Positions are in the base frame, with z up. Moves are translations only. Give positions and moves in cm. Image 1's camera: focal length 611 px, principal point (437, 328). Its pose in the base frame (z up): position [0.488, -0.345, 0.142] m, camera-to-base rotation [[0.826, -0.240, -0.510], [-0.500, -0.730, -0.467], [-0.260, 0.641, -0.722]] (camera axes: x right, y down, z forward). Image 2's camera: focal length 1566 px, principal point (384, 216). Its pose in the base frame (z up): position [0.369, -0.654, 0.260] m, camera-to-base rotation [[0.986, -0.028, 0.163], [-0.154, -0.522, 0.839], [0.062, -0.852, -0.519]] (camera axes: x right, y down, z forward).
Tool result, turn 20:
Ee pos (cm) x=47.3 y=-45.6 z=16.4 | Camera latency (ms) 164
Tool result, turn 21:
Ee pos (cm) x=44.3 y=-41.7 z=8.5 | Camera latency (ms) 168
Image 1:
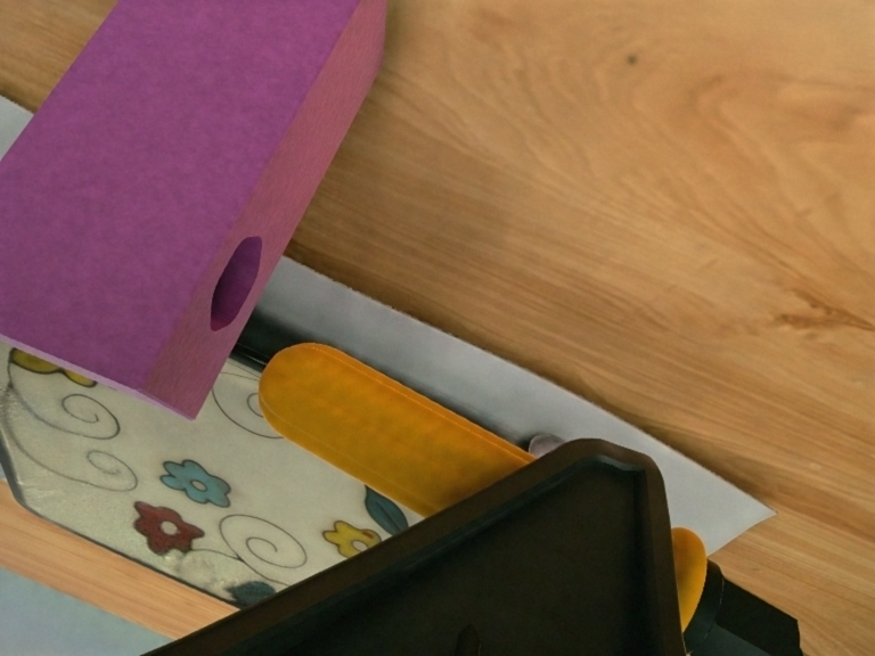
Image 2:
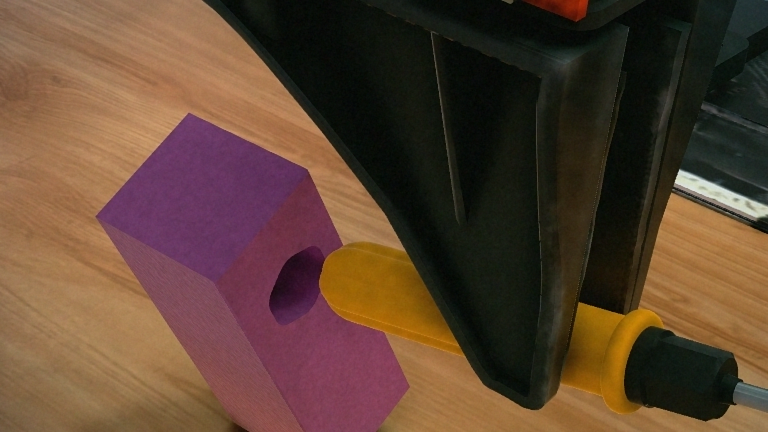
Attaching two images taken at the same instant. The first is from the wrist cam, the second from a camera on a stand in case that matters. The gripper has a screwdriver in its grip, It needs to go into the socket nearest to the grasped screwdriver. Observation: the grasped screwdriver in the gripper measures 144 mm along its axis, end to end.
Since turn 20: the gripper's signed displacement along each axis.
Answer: x=-3.0 y=3.9 z=-7.9

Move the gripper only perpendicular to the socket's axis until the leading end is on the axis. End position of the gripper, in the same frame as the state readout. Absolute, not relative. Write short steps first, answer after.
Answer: Now at x=44.3 y=-41.7 z=8.5
Move by x=0.3 y=0.3 z=-1.1
x: 44.3 + 0.3 = 44.6
y: -41.7 + 0.3 = -41.4
z: 8.5 - 1.1 = 7.4
Answer: x=44.6 y=-41.4 z=7.4

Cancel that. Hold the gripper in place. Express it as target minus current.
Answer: x=0.0 y=0.0 z=0.0
